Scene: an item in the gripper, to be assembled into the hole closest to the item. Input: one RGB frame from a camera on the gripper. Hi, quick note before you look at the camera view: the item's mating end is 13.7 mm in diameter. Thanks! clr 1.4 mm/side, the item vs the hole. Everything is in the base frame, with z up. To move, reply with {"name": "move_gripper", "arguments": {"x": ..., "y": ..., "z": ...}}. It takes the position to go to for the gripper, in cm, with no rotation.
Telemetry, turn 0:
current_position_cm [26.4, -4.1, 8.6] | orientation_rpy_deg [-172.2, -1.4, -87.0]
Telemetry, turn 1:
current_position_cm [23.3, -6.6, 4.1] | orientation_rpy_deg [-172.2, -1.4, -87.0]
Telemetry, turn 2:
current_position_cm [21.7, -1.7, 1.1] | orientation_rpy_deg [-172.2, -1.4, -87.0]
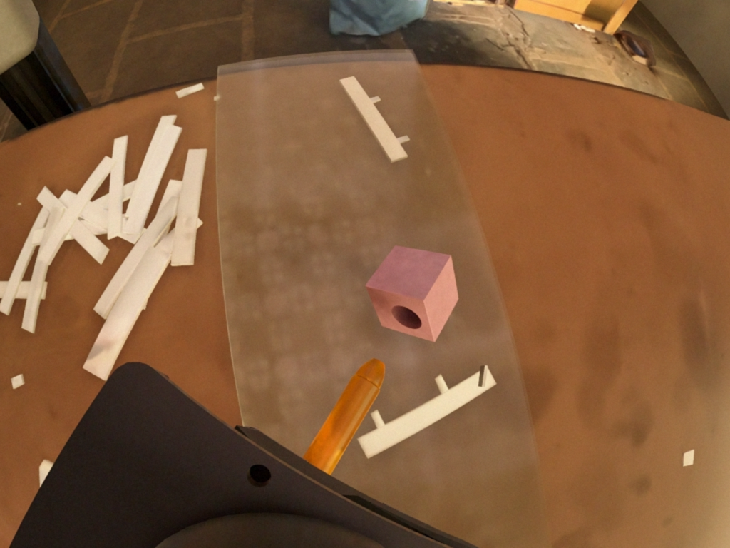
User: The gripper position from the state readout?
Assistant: [21.7, -1.7, 1.1]
